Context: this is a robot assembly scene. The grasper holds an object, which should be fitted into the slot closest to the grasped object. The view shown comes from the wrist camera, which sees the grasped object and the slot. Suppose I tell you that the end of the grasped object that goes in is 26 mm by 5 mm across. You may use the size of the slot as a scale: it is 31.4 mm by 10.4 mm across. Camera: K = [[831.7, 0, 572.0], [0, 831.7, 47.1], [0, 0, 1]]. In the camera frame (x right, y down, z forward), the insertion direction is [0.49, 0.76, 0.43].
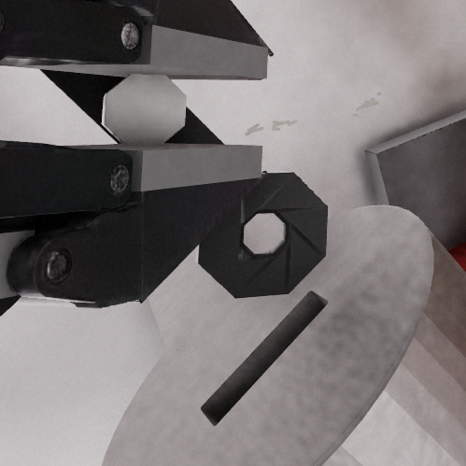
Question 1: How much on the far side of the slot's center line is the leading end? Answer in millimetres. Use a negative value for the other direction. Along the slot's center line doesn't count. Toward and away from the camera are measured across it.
1.7
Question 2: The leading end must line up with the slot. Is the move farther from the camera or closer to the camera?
closer
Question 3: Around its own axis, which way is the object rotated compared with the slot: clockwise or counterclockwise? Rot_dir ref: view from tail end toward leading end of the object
clockwise
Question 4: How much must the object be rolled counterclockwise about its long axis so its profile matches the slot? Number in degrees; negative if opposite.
3
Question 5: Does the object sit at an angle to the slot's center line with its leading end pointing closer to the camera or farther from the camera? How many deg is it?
closer, 11°
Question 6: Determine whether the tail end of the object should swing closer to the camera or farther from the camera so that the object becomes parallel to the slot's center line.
closer
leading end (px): (305, 273)
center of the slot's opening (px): (265, 354)
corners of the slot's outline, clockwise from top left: (310, 289), (329, 301), (214, 427), (199, 408)
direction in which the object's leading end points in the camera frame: [0.60, 0.75, 0.28]
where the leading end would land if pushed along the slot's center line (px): (322, 290)
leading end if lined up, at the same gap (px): (246, 337)
